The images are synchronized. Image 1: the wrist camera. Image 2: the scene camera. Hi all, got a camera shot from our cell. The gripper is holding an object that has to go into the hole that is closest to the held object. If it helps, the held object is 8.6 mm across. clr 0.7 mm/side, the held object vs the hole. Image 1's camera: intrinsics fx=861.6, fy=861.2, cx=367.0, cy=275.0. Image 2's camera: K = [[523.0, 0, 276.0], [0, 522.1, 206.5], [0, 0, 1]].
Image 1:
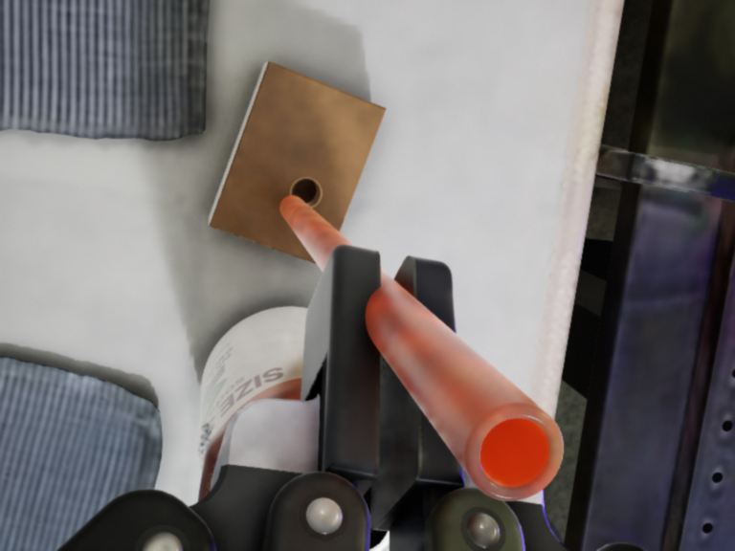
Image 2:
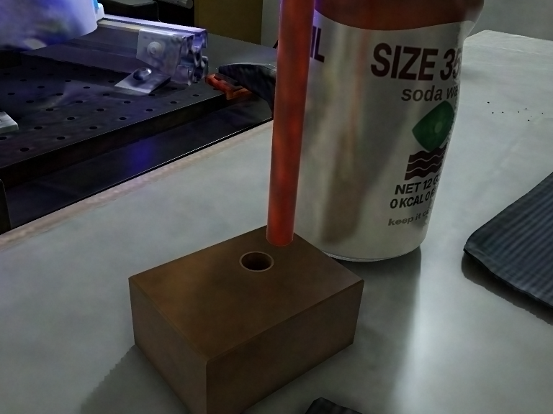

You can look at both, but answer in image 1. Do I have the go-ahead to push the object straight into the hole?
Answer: No. Move the object 5.7 mm to the right and 4.0 mm toward the top of the picture. Then push it straight in.
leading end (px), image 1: (292, 207)
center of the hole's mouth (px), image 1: (306, 193)
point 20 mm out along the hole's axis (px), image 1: (312, 199)
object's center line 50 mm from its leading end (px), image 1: (306, 223)
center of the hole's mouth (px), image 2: (256, 261)
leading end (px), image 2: (279, 238)
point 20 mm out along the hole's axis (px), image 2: (259, 208)
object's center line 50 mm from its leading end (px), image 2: (291, 88)
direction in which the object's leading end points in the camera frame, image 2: [-0.06, 0.85, 0.52]
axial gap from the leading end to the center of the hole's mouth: 8.8 mm
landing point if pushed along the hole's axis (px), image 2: (277, 261)
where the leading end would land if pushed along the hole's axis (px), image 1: (289, 205)
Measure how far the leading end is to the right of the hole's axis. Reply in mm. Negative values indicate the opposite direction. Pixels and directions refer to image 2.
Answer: 6.9
